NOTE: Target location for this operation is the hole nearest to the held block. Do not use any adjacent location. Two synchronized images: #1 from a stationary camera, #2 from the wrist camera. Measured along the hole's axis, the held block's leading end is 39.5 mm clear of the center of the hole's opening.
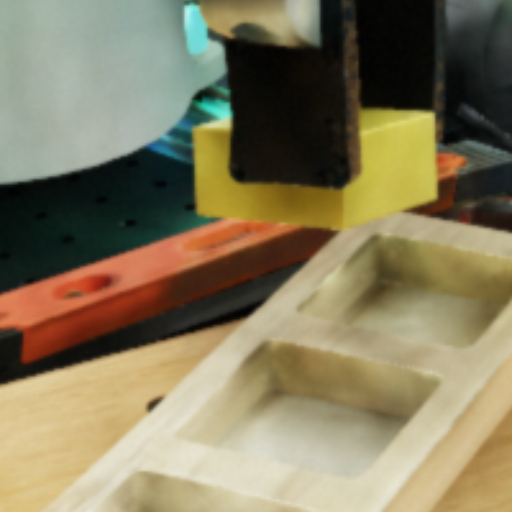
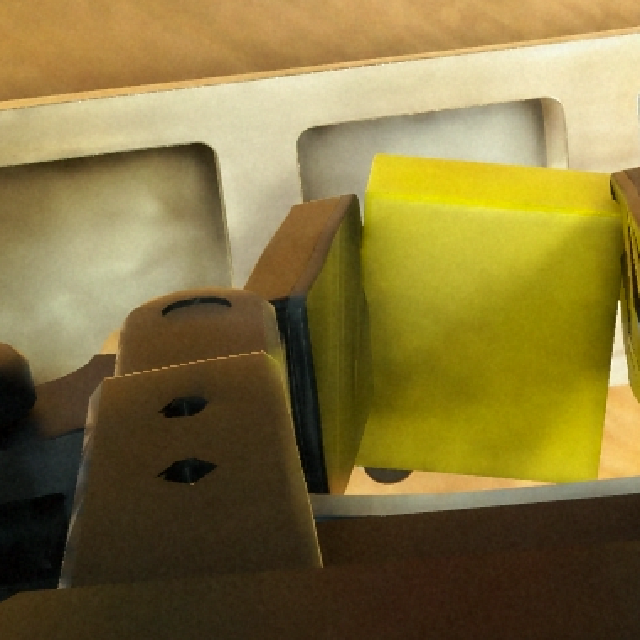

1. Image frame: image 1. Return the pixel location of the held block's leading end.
(317, 208)

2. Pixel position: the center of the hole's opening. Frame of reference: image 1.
(310, 405)

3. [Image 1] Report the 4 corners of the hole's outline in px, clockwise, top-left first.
(166, 437), (266, 339), (447, 375), (360, 480)

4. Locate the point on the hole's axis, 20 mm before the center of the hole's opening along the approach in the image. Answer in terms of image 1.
(305, 309)

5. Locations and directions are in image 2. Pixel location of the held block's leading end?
(483, 292)

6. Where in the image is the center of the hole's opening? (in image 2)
(444, 240)

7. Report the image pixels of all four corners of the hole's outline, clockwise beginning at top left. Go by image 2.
(292, 128), (561, 93), (585, 344), (326, 387)

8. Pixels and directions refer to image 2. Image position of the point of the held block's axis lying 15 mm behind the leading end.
(484, 344)

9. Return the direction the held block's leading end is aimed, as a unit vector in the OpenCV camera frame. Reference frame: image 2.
[0.00, -0.28, 0.96]

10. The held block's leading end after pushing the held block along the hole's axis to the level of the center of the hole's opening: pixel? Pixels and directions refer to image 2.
(428, 227)

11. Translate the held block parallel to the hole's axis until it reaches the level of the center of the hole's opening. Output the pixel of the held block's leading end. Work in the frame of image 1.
(326, 402)

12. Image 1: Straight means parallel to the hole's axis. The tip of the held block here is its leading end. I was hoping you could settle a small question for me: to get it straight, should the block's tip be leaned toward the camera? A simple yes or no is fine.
No

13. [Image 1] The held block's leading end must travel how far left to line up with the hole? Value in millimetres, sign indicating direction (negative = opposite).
2.9

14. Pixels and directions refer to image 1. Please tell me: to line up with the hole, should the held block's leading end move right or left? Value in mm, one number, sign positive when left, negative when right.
2.9

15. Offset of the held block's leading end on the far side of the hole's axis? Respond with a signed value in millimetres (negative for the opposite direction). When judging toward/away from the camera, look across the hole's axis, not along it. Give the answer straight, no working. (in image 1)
0.8

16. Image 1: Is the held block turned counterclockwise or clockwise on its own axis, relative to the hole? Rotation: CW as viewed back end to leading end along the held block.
clockwise

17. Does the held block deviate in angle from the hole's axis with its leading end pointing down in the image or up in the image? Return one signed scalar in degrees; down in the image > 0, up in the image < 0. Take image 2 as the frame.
-8

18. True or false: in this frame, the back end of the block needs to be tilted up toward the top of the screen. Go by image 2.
True

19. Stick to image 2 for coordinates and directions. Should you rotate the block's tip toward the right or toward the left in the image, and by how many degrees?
Toward the left, 11°

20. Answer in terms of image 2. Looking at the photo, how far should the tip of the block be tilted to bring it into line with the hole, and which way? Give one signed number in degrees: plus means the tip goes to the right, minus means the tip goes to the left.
-11°
